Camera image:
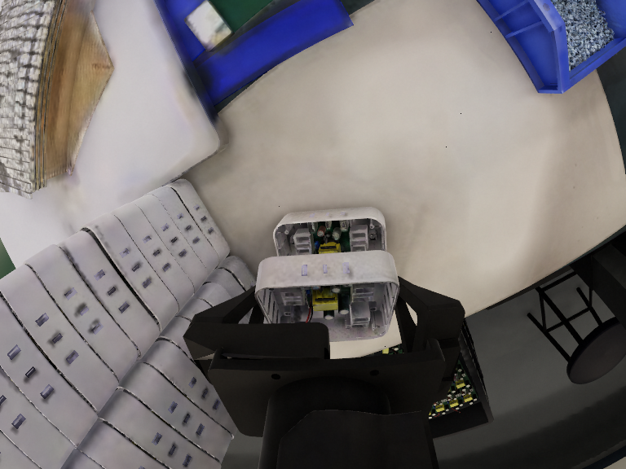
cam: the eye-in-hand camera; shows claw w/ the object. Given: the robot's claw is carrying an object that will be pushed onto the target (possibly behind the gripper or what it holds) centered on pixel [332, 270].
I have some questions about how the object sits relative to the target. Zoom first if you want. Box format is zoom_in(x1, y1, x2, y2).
zoom_in(210, 150, 430, 370)
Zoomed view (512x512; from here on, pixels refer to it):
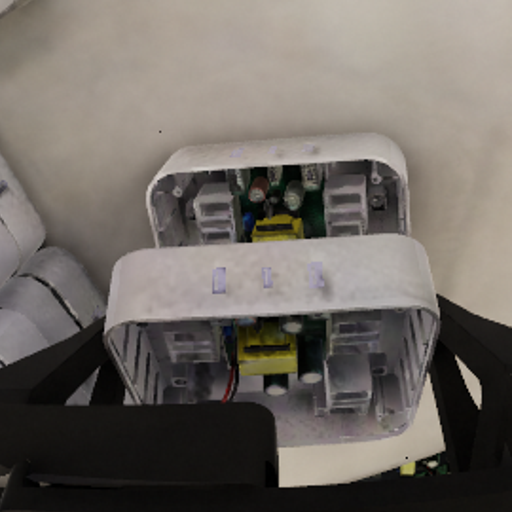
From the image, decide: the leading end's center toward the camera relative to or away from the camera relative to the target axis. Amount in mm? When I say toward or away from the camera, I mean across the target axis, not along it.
Toward, 0.4 mm
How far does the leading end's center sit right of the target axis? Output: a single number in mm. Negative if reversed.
0.8
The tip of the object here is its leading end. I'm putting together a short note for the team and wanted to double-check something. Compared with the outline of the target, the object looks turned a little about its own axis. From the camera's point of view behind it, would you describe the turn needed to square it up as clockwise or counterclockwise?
Counterclockwise
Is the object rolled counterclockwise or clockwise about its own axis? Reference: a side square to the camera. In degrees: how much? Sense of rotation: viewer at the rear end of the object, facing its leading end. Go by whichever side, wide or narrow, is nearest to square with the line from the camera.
Counterclockwise, 2°
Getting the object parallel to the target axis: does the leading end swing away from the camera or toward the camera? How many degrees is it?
Away, 21°
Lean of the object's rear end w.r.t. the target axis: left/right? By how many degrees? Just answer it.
Right, 14°
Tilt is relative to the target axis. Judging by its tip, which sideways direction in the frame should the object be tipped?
Right
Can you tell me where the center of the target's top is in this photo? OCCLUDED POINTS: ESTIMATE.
[284, 281]
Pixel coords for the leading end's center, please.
[275, 327]
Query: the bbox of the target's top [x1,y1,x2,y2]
[137, 151, 416, 381]
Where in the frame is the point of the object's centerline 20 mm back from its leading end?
[277, 381]
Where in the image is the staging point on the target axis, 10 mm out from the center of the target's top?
[280, 296]
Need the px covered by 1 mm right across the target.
2.7
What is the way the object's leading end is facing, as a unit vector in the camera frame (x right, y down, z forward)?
[0.00, -0.74, 0.67]
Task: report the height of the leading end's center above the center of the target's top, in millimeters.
29.9 mm
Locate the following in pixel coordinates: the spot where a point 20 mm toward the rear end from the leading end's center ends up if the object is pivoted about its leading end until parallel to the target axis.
[265, 364]
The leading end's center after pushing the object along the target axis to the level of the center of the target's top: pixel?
[286, 280]
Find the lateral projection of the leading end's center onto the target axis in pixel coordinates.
[272, 328]
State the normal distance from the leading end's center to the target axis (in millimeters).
0.9 mm
